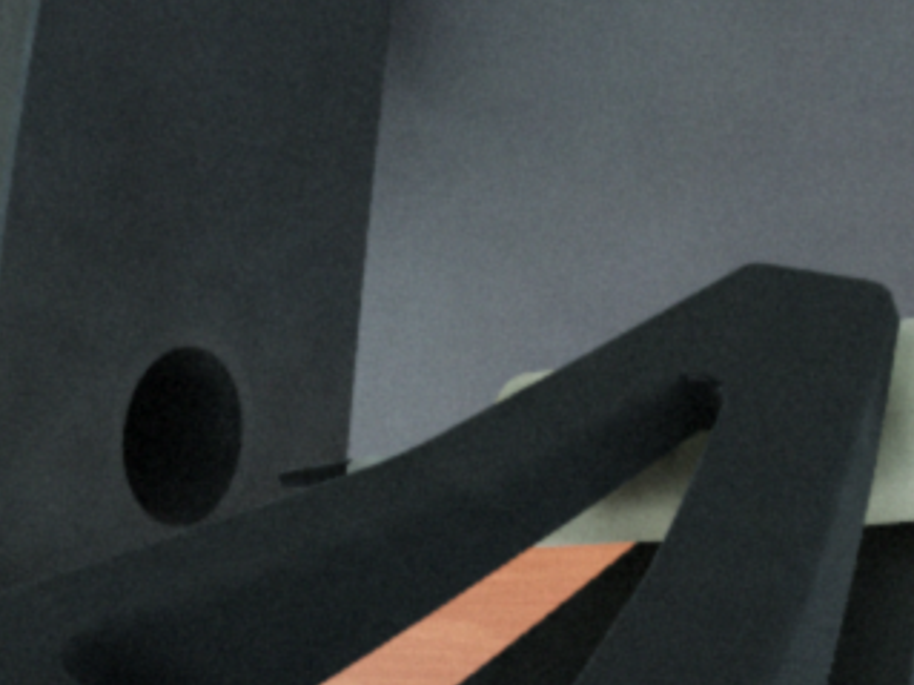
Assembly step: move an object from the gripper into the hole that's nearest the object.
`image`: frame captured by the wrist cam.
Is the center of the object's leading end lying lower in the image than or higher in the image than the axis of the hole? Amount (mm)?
lower, 3.1 mm
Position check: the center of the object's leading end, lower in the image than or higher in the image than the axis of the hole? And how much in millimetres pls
lower, 3.1 mm
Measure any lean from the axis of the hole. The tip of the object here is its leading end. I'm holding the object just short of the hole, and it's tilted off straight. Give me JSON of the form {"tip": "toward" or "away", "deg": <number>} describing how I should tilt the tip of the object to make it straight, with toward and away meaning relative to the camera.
{"tip": "toward", "deg": 7.3}
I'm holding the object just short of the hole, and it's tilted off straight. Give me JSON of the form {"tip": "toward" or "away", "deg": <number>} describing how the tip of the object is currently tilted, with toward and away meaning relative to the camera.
{"tip": "away", "deg": 7.3}
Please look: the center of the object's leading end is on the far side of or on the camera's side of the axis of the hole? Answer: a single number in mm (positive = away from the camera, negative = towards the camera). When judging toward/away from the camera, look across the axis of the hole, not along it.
-3.6
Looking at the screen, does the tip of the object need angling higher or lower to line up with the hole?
Higher
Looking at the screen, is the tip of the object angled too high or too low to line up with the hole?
Too low
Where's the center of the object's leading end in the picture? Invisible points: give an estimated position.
[283, 479]
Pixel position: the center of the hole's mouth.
[185, 436]
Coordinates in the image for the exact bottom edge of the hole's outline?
[173, 527]
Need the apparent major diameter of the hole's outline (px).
182 px
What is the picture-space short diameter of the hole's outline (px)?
118 px
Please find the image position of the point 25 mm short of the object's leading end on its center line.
[480, 465]
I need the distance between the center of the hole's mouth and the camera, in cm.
14.2 cm
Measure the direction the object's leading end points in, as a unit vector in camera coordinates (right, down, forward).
[-0.85, 0.17, 0.50]
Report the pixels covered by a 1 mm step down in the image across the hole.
8.6
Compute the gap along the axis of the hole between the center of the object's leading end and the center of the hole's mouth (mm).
17.5 mm
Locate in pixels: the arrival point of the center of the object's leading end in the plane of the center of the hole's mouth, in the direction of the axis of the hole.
[161, 460]
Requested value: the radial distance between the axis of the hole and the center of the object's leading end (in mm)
4.8 mm
